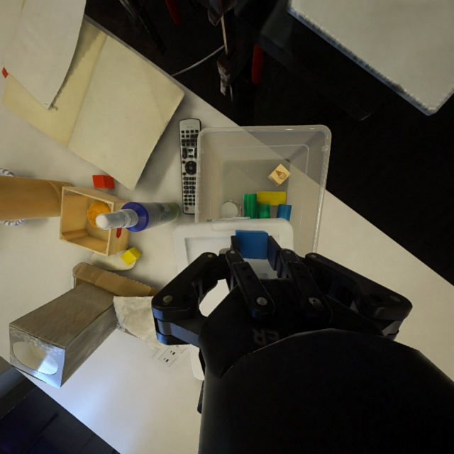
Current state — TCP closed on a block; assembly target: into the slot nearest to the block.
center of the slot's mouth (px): (254, 276)
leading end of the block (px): (249, 256)
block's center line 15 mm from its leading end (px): (250, 243)
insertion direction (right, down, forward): [-0.01, 0.98, 0.18]
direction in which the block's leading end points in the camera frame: [-0.02, 0.99, 0.14]
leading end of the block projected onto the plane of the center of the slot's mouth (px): (248, 274)
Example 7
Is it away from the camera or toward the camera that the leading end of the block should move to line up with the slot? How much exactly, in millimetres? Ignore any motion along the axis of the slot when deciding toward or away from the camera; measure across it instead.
Hard to tell from this view: probably between 10.0 mm toward and 0.0 mm. A closer look or another angle would help.
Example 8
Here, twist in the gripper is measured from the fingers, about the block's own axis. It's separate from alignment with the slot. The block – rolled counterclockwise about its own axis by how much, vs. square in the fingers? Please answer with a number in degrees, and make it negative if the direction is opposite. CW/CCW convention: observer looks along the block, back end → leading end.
-7
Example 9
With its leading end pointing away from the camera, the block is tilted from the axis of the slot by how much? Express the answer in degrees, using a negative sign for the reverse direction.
-2
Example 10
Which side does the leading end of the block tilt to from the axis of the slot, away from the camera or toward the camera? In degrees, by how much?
2° toward
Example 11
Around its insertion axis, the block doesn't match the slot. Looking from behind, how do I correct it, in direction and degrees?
Counter-clockwise by 8°
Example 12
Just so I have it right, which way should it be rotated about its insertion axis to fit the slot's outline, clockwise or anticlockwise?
Anticlockwise
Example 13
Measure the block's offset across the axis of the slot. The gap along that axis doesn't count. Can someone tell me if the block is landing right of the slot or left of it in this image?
It's landing left of it.
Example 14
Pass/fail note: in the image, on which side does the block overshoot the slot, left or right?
Left
